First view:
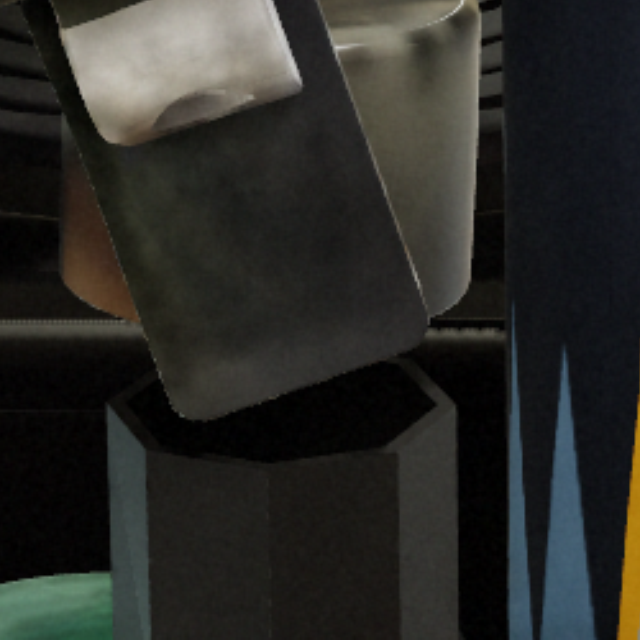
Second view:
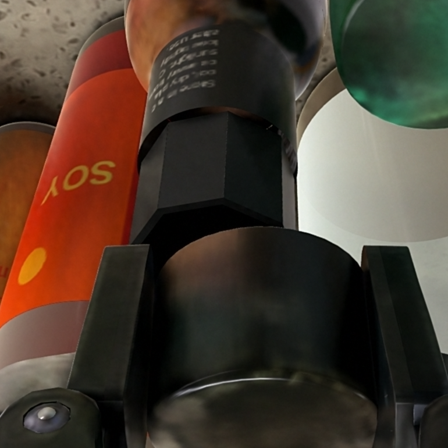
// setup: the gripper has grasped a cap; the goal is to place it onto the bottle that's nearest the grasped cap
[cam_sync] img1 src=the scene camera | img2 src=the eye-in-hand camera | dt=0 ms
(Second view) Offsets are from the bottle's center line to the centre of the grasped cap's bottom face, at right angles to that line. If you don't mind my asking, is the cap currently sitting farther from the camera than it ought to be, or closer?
closer
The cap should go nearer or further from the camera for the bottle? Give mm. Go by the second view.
Further, 0.7 mm.
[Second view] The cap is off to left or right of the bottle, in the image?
Right
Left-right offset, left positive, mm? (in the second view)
-8.0 mm
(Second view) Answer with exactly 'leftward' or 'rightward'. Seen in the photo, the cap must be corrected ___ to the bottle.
leftward
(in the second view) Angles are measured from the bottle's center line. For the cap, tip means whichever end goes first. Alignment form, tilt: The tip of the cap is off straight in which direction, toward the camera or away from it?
The tip is off straight by 4° toward the camera.
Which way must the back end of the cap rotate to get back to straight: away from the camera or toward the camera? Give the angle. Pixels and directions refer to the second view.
Toward the camera, 4°
